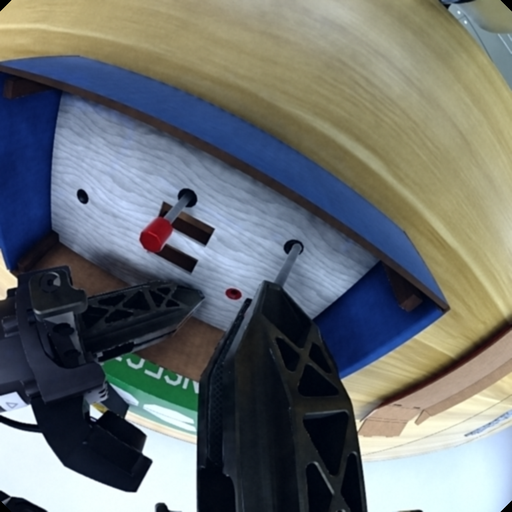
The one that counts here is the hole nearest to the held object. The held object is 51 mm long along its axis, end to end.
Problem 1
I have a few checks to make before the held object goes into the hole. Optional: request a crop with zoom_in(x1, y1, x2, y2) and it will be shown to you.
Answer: zoom_in(240, 190, 340, 290)
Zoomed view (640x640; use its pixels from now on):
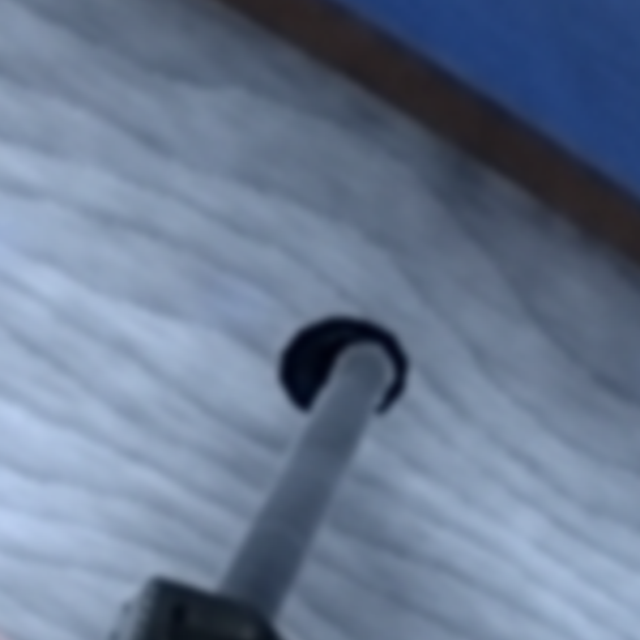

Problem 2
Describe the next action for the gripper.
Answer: Swing the held object's back end 14.3° right and 7.0° away from the camera, pivoting on its leading end. Move the held object 2.4 mm left and 6.1 mm away from the camera. Then guide it straight in.

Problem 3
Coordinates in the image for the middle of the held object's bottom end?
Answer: (374, 352)

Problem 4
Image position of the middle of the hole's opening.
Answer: (343, 371)

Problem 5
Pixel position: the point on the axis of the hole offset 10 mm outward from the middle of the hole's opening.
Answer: (343, 450)

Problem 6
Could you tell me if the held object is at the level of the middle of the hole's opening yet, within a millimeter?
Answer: no

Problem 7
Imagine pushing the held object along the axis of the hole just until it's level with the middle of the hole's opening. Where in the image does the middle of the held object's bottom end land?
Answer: (372, 304)
